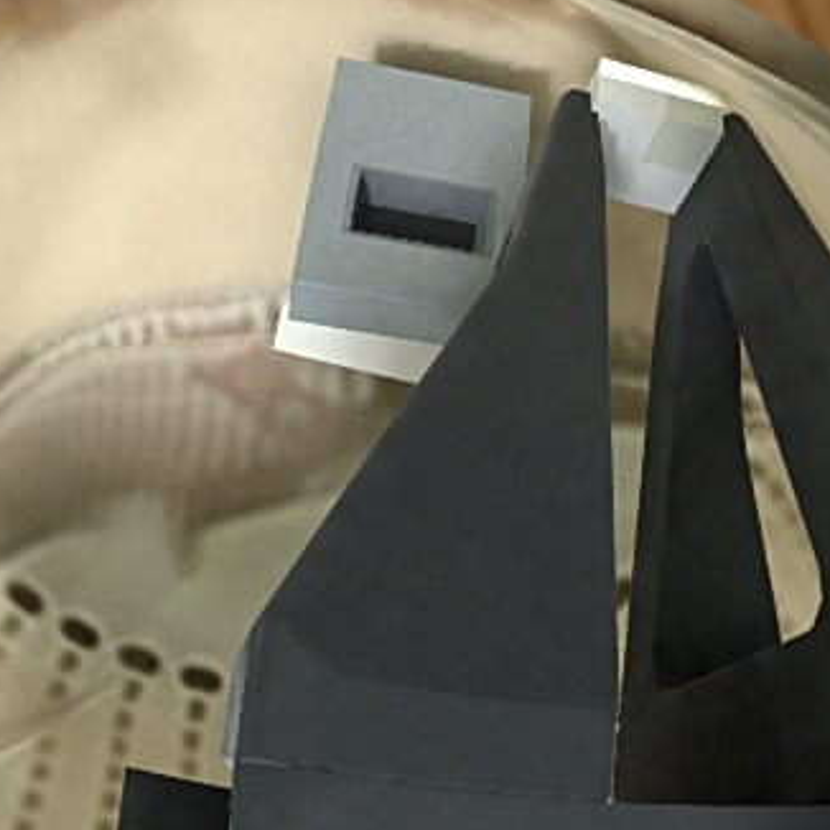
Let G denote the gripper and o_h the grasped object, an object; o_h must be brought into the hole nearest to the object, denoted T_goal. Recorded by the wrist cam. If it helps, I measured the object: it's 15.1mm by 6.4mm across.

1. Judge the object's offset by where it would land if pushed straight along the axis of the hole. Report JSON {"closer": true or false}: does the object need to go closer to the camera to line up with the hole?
{"closer": false}

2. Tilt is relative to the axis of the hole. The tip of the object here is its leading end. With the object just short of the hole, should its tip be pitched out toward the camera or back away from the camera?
Back away from the camera

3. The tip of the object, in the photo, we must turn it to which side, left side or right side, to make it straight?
left

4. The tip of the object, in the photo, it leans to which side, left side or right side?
right

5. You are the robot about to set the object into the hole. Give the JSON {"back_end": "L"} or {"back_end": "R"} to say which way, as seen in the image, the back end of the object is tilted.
{"back_end": "L"}

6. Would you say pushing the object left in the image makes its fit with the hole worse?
No

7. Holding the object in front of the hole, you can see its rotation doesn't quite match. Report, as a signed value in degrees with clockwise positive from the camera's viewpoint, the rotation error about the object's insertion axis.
+4 degrees

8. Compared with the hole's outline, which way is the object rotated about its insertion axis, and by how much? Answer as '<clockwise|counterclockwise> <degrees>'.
clockwise 4
